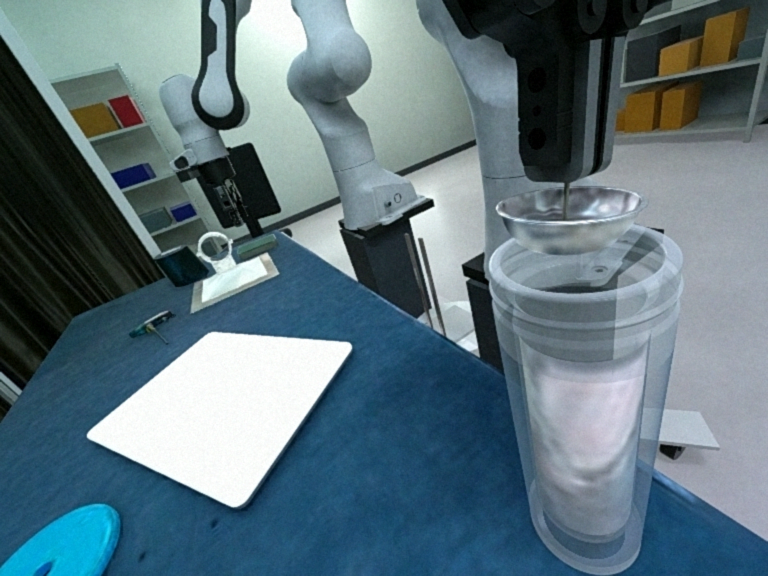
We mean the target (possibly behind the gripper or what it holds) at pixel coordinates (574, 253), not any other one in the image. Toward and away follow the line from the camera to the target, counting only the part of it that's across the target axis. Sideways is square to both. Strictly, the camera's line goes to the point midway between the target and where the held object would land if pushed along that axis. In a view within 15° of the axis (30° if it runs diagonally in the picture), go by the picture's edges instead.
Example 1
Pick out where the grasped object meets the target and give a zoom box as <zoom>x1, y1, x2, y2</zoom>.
<zoom>350, 60, 720, 430</zoom>
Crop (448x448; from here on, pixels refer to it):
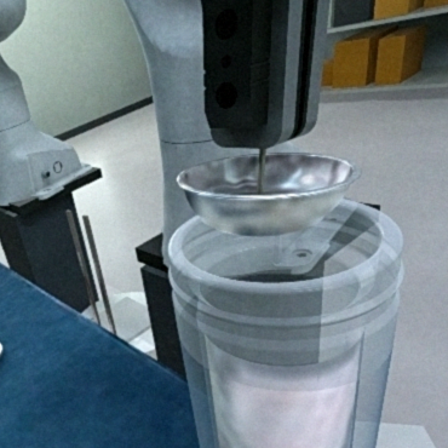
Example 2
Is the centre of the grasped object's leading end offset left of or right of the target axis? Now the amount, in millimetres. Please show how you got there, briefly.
Bottom at (257, 219), target at (271, 234)
Gap along the axis ≈ 4.8 mm
Pushed straight in, it lands at (258, 232)
Its miss has a component of 12.9 px left
Scale that way ≈ 3.65 px/mm
Offset = 12.9 / 3.65 = 3.5 mm
=> 3.5 mm left
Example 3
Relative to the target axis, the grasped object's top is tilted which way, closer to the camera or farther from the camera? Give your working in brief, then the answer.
Bottom at (257, 219)
20 mm back along its center line: (262, 153)
If it were straight, that would be at (256, 156)
The difference has a component of 2.0 px farther from the camera
At about 1.12 px/mm, that's 2.0 / 1.12 = 1.8 mm
Its top leans asin(1.8 / 20) = 5° that way, so its bottom points closer to the camera
=> farther
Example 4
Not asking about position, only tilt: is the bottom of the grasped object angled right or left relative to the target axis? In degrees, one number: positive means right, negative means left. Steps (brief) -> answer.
Bottom at (257, 219)
20 mm back along its center line: (262, 153)
If it were straight, that would be at (256, 156)
The difference has a component of 6.6 px right
At about 3.96 px/mm, that's 6.6 / 3.96 = 1.7 mm
Its top leans asin(1.7 / 20) = 5° that way, so its bottom points left
=> -5
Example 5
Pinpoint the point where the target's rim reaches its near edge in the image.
(273, 281)
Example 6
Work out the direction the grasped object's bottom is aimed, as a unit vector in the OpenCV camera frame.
[0.16, 0.88, 0.44]
